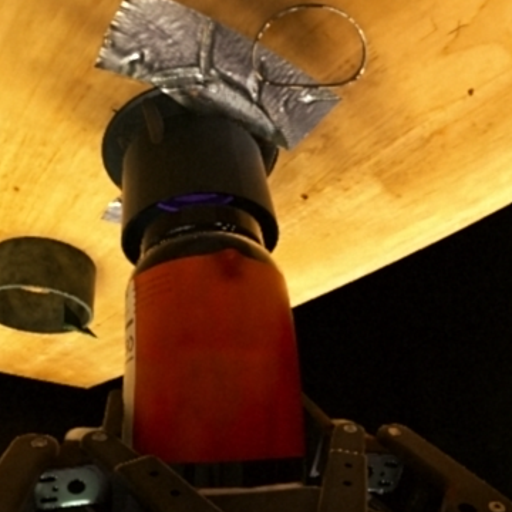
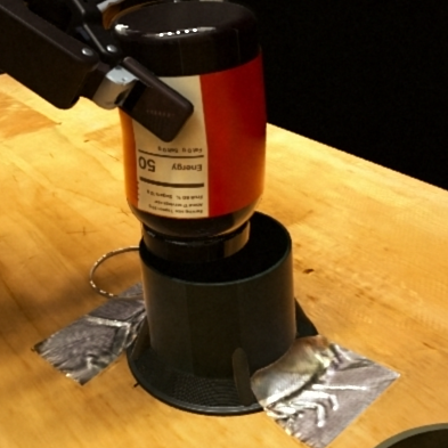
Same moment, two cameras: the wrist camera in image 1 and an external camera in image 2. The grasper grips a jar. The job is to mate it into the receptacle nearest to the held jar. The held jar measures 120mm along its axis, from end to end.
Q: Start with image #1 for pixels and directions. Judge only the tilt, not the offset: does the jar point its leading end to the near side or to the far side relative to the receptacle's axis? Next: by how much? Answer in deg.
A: 1 deg to the near side
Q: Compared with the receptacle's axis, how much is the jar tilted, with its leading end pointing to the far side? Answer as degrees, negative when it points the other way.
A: -1
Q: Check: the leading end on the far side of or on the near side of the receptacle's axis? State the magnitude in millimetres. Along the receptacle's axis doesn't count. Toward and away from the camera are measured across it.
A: 10 mm to the near side
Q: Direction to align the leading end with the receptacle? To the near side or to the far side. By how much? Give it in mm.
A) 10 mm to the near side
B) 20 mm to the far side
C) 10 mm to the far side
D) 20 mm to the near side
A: C
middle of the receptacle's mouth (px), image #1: [200, 245]
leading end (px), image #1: [201, 240]
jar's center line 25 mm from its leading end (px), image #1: [205, 288]
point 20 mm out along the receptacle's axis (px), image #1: [203, 280]
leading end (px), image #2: [194, 233]
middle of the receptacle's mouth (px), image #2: [213, 241]
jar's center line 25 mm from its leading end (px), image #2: [191, 191]
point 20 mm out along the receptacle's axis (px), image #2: [211, 207]
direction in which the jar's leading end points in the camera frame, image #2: [0.10, 0.93, 0.35]
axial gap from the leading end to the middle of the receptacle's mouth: 4 mm
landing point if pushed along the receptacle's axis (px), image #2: [195, 240]
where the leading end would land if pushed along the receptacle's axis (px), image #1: [200, 233]
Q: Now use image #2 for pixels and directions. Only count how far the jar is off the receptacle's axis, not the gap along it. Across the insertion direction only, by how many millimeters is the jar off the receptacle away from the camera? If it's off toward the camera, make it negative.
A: +2 mm
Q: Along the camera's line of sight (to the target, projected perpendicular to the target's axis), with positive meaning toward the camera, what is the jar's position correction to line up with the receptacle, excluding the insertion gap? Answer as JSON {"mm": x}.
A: {"mm": 2}
